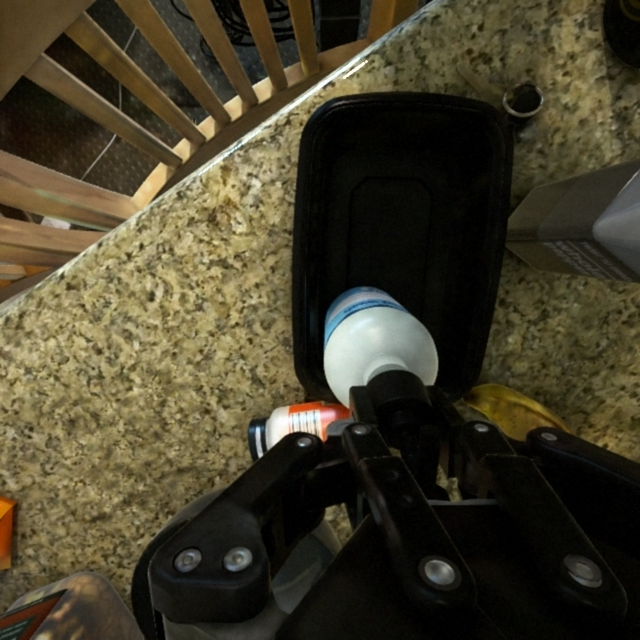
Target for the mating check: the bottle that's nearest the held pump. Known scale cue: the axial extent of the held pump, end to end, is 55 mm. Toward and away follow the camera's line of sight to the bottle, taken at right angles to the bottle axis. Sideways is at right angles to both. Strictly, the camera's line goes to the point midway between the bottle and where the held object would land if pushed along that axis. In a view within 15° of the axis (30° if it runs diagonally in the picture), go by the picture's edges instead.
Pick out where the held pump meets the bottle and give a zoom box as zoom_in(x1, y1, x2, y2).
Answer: zoom_in(310, 280, 560, 530)
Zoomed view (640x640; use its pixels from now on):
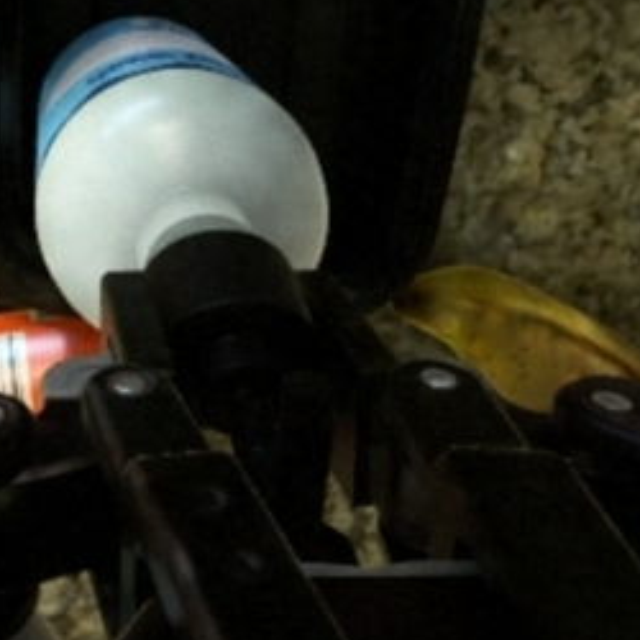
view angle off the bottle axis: 24°

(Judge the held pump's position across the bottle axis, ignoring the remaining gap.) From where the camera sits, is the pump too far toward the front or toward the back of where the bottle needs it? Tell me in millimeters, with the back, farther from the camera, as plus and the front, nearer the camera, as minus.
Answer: -3.9 mm

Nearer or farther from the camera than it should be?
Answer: nearer

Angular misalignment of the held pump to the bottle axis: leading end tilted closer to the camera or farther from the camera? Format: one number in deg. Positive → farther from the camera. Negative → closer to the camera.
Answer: -16
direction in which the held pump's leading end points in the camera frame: [-0.01, -0.48, 0.88]
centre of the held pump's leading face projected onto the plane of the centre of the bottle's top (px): (198, 256)
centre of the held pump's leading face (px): (214, 291)
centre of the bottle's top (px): (206, 273)
